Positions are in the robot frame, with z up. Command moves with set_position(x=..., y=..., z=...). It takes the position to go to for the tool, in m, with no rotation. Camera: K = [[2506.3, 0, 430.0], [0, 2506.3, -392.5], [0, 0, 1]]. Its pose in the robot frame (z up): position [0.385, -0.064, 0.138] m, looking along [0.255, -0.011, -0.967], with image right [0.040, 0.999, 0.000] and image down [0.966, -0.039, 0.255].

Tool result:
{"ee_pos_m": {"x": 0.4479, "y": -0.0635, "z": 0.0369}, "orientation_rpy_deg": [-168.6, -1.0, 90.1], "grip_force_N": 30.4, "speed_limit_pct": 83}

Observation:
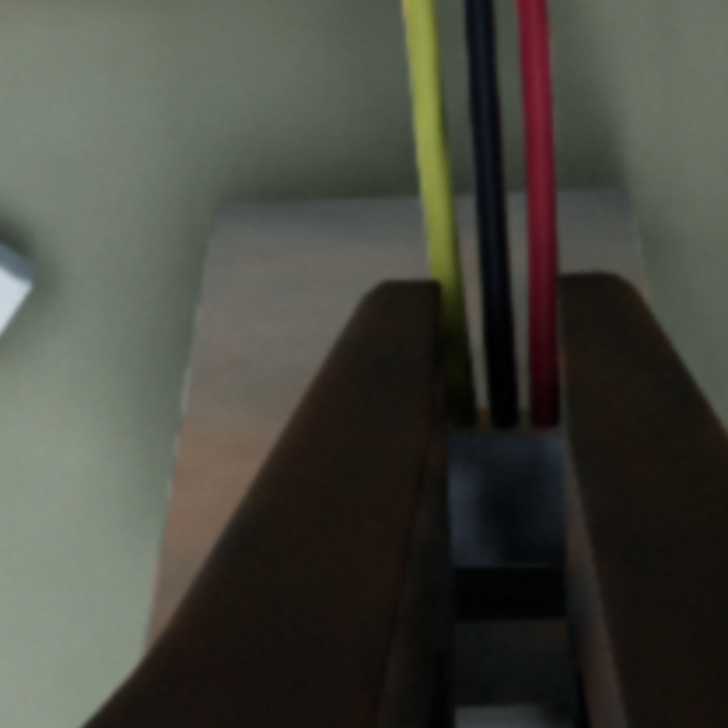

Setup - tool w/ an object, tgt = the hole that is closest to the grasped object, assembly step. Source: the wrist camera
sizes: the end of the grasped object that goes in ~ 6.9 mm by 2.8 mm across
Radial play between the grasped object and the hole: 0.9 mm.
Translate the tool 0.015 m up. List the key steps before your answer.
Now at {"x": 0.4479, "y": -0.0635, "z": 0.0369}
Move by {"x": 0.0000, "y": 0.0000, "z": 0.0150}
x: 0.4479 + 0.0000 = 0.4479
y: -0.0635 + 0.0000 = -0.0635
z: 0.0369 + 0.0150 = 0.0519
So: set_position(x=0.4479, y=-0.0635, z=0.0519)
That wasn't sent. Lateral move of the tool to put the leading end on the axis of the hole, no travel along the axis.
set_position(x=0.4479, y=-0.0634, z=0.0350)
